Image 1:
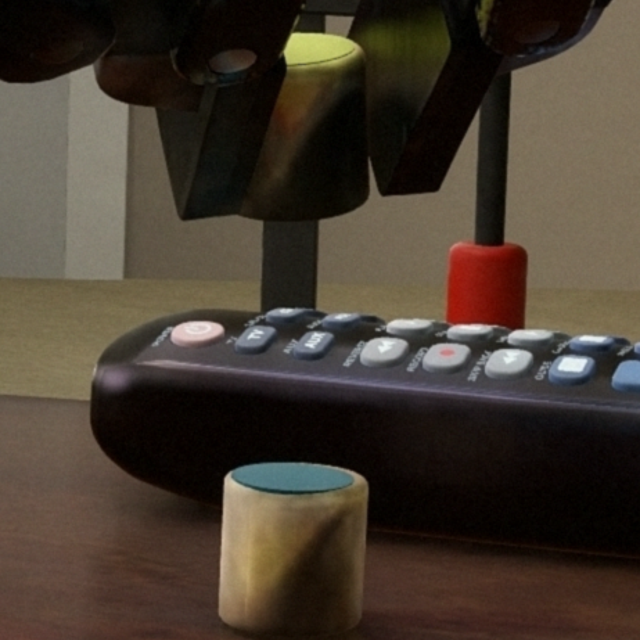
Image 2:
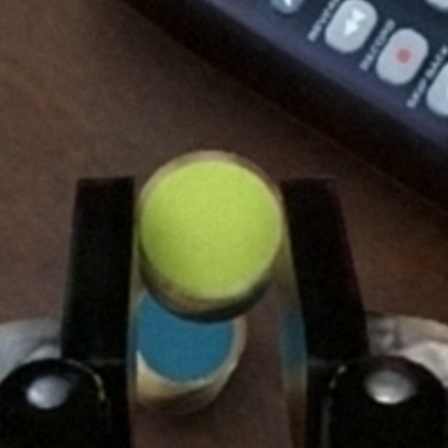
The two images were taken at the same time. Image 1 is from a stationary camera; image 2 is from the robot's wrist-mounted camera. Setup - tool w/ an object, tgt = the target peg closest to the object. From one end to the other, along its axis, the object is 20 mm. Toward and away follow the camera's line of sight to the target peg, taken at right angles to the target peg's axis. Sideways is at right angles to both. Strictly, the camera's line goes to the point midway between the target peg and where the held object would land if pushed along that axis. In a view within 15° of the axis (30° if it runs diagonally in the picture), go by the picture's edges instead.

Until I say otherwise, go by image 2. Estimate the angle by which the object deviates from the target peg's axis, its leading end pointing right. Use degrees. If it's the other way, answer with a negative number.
3.3

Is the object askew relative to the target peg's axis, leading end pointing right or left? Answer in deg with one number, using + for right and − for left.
3.3

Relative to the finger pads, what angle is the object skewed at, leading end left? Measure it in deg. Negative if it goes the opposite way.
0.1

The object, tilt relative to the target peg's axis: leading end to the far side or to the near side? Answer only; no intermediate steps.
Far side

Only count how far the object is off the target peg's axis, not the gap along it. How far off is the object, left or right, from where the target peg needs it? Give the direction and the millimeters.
1.5 mm left

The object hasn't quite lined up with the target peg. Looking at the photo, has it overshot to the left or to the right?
It has overshot to the left.

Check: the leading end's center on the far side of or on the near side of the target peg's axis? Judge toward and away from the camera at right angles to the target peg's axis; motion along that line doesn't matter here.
Near side
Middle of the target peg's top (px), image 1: (296, 474)
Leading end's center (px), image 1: (295, 201)
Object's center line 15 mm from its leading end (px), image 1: (290, 83)
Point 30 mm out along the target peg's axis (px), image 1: (308, 239)
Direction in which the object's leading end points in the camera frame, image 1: [0.01, 0.94, 0.33]
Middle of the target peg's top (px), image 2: (188, 324)
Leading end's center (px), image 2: (207, 255)
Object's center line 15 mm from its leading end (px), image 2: (209, 231)
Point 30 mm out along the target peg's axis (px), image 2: (220, 254)
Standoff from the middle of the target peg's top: 34.9 mm
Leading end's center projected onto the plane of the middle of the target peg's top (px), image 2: (171, 338)
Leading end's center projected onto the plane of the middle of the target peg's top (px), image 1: (281, 478)
